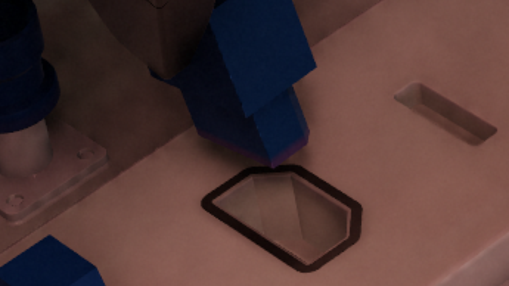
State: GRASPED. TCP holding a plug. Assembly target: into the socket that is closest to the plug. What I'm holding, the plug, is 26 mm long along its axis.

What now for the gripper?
Tilt the plug's tail end 9° right and 8° toward the camera, pivoting on its leading end. Move the plug 2.2 mm right and 5.6 mm toward the camera. Then slide it straight in.
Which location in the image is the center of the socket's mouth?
[290, 211]
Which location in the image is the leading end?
[258, 135]
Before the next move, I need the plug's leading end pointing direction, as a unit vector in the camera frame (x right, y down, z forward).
[0.27, 0.80, 0.53]
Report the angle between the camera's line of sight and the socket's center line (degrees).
49°
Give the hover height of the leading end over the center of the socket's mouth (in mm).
9.1 mm
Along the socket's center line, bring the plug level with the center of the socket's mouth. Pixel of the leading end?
[268, 187]
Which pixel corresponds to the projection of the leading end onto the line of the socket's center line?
[280, 158]
